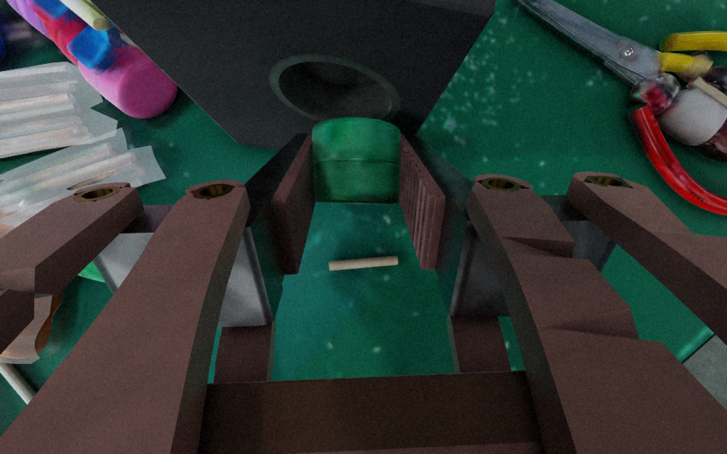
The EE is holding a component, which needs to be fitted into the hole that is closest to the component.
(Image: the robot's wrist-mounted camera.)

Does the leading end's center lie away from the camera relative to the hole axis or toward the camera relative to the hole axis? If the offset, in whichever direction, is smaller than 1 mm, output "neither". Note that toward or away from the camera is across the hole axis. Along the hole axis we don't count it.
Away
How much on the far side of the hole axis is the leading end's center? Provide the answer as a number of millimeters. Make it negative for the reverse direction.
6.4
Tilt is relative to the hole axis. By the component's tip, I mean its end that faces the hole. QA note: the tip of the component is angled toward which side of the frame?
Left
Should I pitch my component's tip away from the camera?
Yes.
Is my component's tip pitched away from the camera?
No.
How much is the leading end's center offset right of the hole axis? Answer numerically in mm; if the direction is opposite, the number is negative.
8.8
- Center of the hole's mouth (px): (335, 98)
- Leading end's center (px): (356, 129)
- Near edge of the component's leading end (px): (362, 115)
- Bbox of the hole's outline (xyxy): [278, 61, 391, 124]
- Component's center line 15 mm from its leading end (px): (355, 171)
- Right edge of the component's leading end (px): (399, 132)
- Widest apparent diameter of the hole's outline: 116 px
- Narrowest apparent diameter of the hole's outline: 58 px
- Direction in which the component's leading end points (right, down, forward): [0.02, -1.00, -0.07]
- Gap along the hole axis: 6.3 mm
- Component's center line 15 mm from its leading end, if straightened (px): (350, 170)
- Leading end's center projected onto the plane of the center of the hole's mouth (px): (359, 113)
